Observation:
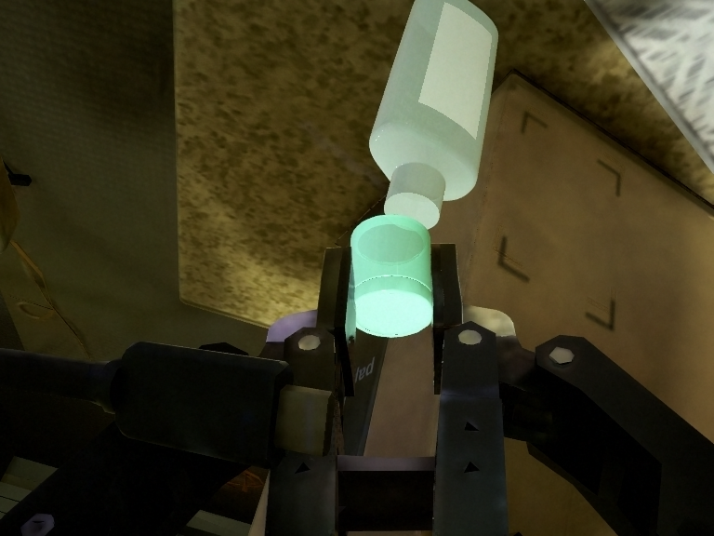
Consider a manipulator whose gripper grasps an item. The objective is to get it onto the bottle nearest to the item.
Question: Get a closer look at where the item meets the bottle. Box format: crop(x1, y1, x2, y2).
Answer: crop(300, 60, 600, 360)
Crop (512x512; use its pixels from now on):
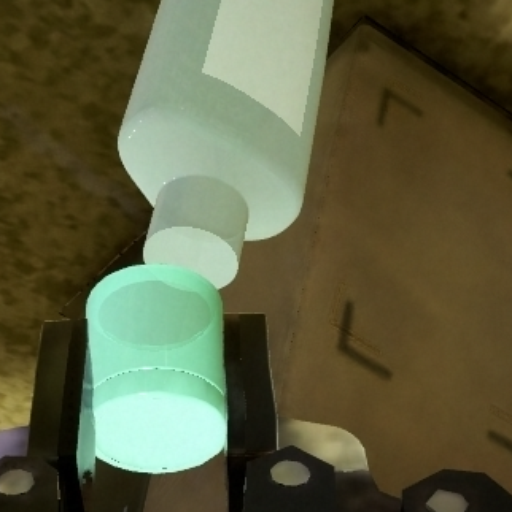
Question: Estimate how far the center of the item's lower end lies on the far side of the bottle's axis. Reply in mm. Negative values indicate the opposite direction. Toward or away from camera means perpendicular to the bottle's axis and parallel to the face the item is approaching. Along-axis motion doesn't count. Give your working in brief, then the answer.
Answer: Leading end at [154, 307], bottle at [190, 260]
Gap along the axis ≈ 20.7 mm
Pushed straight on, it lands at [177, 218]
Its miss has a component of 37.9 px nearer to the camera
Scale that way ≈ 3.76 px/mm
Offset = 37.9 / 3.76 = 10.1 mm
Answer: -10.1
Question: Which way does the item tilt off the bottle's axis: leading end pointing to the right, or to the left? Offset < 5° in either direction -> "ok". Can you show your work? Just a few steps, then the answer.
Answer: Leading end at [154, 307]
20 mm back along its center line: [155, 406]
If it were straight, that would be at [129, 404]
The difference has a component of 25.6 px to the right
At about 6.42 px/mm, that's 25.6 / 6.42 = 4.0 mm
Its back end leans asin(4.0 / 20) = 12° that way, so its leading end points to the left
Answer: Left
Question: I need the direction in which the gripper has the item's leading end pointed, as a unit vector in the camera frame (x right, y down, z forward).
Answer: [0.02, -0.80, 0.60]
